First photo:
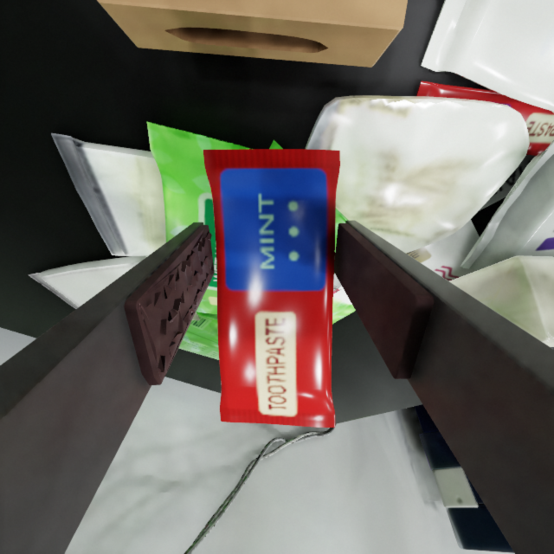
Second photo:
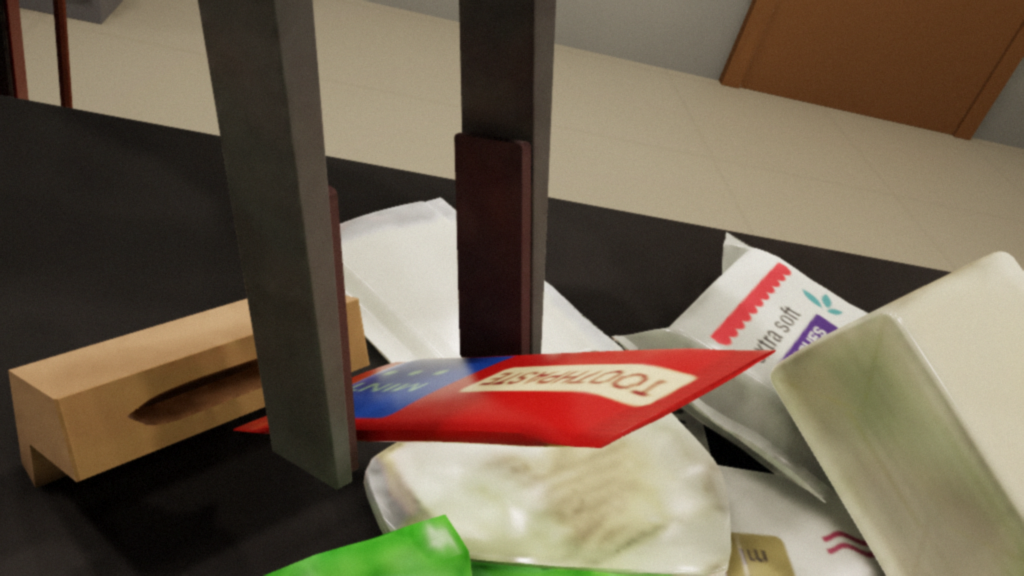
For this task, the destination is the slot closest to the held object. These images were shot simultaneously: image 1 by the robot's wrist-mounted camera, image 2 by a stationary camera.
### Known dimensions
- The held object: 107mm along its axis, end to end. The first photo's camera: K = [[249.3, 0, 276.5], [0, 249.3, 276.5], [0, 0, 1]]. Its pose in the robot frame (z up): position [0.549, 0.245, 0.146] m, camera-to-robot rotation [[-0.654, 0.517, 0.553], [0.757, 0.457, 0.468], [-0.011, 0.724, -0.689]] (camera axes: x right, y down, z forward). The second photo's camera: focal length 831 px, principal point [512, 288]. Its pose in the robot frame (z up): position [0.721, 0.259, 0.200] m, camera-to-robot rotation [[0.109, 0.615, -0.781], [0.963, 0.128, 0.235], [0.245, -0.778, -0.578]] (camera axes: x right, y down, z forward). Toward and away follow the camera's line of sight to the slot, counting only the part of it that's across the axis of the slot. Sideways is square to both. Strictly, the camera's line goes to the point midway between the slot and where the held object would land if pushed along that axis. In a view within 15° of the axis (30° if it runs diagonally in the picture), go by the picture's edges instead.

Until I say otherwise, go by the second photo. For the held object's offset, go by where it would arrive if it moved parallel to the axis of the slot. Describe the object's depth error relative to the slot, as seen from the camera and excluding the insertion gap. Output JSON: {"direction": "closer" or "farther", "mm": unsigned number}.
{"direction": "farther", "mm": 7}

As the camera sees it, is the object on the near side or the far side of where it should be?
the far side

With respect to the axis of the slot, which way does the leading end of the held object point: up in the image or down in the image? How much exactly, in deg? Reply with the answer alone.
11.4° down

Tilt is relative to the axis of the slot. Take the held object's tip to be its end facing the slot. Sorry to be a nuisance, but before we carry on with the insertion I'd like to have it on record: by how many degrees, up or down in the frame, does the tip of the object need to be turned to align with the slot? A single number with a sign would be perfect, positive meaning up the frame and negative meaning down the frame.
+11.4°

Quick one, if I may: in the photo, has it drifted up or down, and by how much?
Up, 6 mm

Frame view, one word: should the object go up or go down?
down

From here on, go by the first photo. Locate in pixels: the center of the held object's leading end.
[272, 149]

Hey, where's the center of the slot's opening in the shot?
[248, 40]

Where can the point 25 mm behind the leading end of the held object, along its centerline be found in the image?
[274, 221]

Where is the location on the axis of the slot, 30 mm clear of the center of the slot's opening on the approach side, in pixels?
[246, 145]

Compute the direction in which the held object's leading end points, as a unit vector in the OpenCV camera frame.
[-0.03, -0.99, -0.11]

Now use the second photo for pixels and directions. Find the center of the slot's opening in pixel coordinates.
[227, 384]

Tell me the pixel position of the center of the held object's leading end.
[320, 393]

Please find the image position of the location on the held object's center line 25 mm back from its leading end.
[384, 392]

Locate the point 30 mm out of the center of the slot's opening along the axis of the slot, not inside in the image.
[286, 409]

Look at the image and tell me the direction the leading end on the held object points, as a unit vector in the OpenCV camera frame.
[-0.72, 0.09, 0.68]

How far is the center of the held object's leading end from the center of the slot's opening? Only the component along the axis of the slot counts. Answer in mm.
31 mm

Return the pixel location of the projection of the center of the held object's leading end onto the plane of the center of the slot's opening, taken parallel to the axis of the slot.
[258, 370]

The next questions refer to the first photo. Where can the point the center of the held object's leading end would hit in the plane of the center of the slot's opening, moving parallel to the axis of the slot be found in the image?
[277, 41]

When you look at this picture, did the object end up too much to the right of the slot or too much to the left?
right
